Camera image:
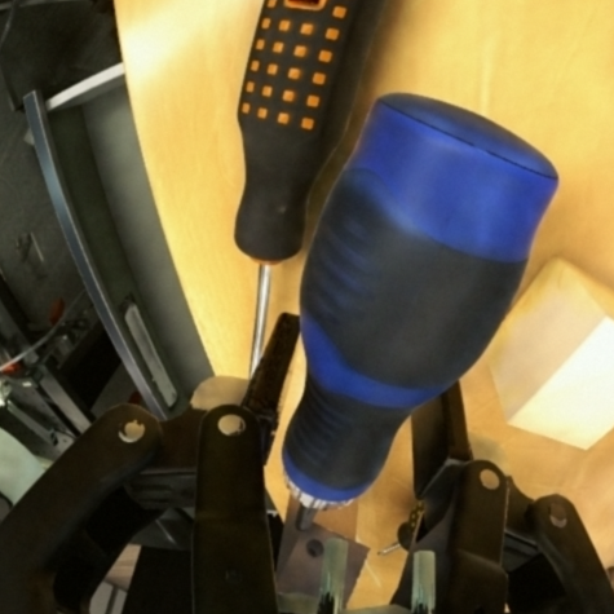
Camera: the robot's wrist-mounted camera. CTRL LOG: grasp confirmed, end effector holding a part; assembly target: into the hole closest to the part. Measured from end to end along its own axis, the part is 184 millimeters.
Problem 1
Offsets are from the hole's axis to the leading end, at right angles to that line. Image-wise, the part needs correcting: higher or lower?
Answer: Lower

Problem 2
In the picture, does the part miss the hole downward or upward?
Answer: It misses upward in the picture.

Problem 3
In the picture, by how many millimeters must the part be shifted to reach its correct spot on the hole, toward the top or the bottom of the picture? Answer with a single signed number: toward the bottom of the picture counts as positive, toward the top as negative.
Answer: +11.7 mm

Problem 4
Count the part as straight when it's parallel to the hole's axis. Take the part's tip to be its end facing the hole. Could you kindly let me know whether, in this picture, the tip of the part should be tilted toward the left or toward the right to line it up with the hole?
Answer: The tip should be tilted toward the right.

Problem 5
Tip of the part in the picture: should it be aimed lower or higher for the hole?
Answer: higher

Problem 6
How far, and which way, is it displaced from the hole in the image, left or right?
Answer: 7.2 mm left
